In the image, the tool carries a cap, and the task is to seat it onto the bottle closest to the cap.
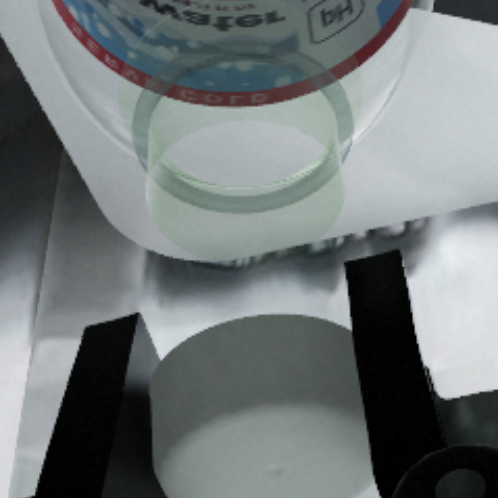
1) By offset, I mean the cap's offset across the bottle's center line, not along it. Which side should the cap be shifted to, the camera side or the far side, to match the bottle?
The camera side, 16.5 mm.

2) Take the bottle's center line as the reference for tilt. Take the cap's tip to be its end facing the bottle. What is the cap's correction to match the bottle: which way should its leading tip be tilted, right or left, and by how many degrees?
Right, 3 degrees

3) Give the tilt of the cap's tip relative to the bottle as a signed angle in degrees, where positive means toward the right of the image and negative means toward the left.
-3°

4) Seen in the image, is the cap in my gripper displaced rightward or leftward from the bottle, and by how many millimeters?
Rightward, 1.2 mm

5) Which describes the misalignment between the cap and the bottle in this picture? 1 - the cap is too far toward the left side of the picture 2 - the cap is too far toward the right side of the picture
2

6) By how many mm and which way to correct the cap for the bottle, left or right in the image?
1.2 mm left
